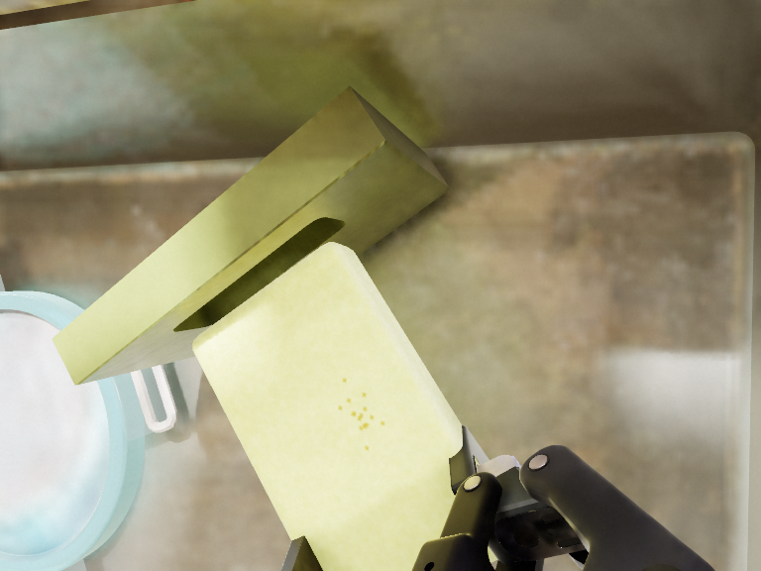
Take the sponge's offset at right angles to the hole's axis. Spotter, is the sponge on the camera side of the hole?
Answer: No

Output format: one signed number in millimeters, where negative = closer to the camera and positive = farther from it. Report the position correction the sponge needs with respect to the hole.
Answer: -6.6

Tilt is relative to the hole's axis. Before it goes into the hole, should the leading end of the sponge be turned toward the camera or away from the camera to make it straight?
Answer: toward

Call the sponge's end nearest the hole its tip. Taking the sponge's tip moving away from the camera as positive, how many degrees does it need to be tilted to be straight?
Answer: -3°

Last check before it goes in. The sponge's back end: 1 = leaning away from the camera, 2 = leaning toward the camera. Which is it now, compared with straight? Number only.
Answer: 2
